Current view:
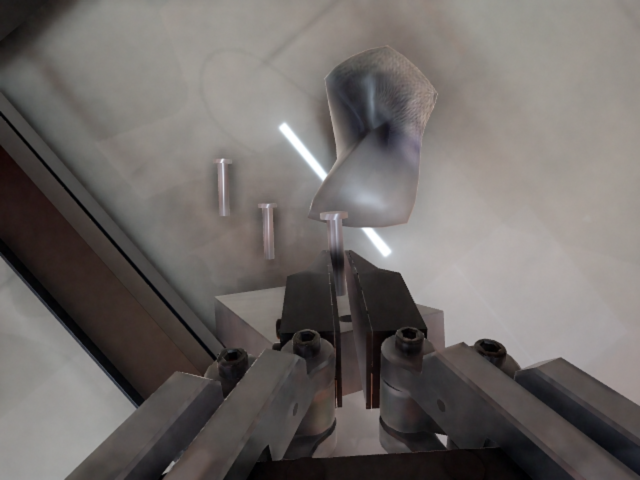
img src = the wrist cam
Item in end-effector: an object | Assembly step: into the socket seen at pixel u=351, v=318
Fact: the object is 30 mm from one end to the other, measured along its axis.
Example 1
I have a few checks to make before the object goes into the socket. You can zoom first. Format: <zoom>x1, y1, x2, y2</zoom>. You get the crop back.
<zoom>250, 230, 400, 380</zoom>
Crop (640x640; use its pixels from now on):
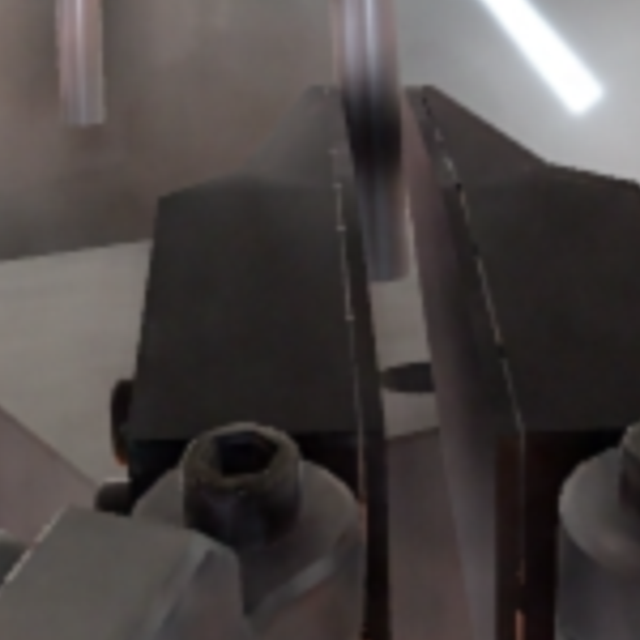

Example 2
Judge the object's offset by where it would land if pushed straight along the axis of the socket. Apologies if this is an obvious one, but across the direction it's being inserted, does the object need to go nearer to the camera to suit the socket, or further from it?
nearer

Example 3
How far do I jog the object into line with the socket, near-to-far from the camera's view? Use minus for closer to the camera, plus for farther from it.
-9.5 mm
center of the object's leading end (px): [379, 272]
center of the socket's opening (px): [432, 376]
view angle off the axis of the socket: 75°
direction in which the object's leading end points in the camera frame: [0.07, 0.98, 0.16]
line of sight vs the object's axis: 72°
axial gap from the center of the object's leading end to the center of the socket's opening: 6.7 mm
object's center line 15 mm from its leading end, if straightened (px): [369, 99]
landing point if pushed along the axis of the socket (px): [384, 349]
